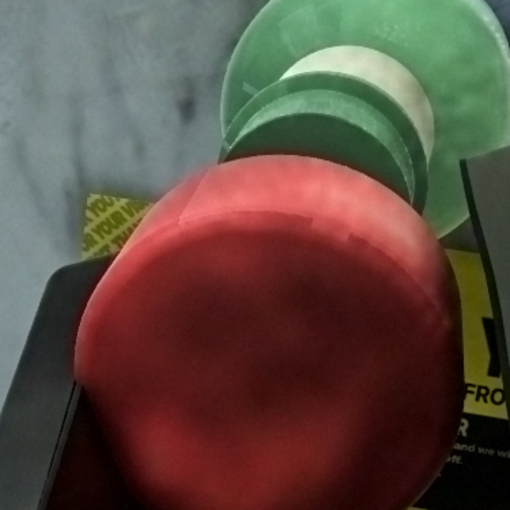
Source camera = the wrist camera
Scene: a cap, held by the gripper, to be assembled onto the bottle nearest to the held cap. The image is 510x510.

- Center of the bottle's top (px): (308, 213)
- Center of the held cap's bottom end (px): (284, 316)
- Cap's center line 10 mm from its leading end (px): (268, 375)
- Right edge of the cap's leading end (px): (461, 326)
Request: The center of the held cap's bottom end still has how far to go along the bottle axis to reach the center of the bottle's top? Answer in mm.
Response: Can't tell exactly when looking along the axis: about 24 to 38 mm. A look from the side would help.
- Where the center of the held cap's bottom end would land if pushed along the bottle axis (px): (312, 215)
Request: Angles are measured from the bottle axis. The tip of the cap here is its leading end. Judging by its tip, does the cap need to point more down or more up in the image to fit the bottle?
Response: down
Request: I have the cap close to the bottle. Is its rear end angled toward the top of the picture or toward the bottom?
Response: Bottom
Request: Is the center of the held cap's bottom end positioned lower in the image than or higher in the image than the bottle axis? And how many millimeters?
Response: Lower, 0.2 mm
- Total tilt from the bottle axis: 7°
